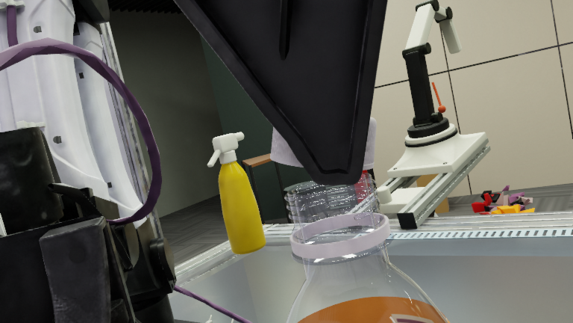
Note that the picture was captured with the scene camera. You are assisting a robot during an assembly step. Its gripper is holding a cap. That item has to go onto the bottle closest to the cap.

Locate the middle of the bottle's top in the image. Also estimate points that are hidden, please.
[327, 183]
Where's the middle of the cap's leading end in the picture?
[321, 161]
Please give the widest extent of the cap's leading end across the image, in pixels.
104
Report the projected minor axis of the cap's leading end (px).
14
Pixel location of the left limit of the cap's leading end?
[270, 157]
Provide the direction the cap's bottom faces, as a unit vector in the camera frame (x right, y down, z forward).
[-0.07, 0.99, 0.14]
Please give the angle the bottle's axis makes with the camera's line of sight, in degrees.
80.3
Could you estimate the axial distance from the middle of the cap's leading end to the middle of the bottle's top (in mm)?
6.6
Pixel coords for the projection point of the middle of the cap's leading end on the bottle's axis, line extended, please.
[322, 161]
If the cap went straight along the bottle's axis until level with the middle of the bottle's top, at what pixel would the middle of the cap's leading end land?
[326, 183]
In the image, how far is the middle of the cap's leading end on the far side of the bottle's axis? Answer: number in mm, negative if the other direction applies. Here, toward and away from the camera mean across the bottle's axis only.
+0.1
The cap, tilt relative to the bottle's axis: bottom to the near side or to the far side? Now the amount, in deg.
1.0° to the far side
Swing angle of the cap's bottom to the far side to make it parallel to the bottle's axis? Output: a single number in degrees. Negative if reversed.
-1.0
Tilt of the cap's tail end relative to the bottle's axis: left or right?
Right
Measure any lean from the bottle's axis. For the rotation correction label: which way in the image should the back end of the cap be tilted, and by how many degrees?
Left, 17.0°
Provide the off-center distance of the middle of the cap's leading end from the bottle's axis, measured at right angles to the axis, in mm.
0.2
